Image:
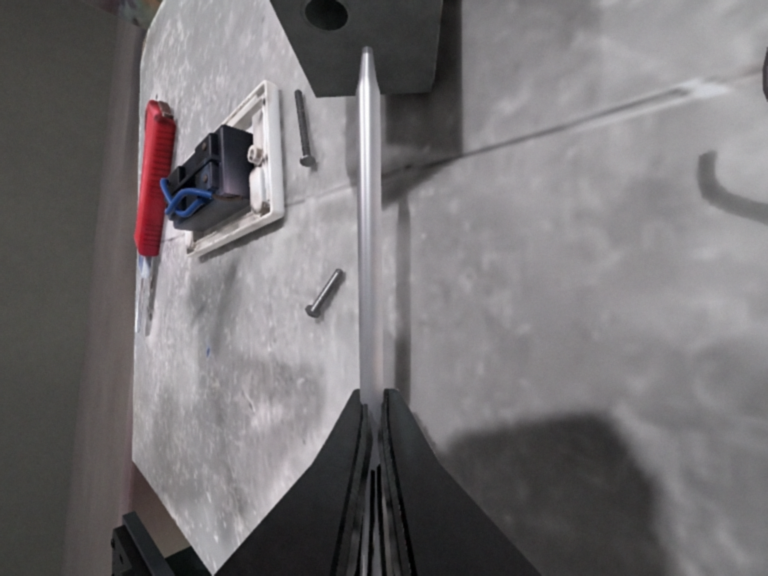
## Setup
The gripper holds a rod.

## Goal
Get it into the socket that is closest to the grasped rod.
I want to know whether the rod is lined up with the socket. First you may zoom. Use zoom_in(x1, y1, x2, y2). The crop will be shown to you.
zoom_in(270, 0, 470, 200)
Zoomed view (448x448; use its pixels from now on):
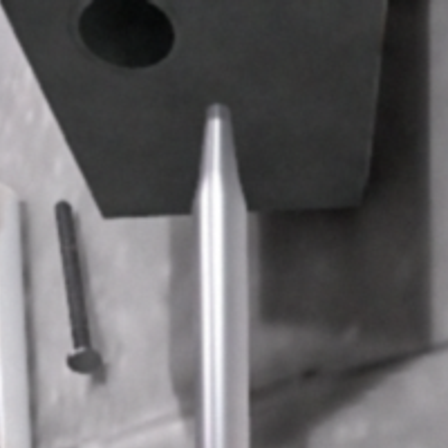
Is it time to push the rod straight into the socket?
No. Tilt the rod's back end 4.3° closer to the camera, pivoting on its leading end. Shift the rod 9.4 mm left. Then guide it straight in.
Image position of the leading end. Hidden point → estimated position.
(218, 110)
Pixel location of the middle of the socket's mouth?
(127, 33)
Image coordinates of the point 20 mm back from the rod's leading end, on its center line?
(220, 306)
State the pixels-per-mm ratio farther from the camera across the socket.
7.6
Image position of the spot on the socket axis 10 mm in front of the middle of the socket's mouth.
(127, 128)
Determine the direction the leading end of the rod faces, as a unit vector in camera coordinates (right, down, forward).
[-0.01, -1.00, -0.05]
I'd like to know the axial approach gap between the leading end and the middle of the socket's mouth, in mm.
7.5
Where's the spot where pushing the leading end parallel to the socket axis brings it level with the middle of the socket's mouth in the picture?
(217, 40)
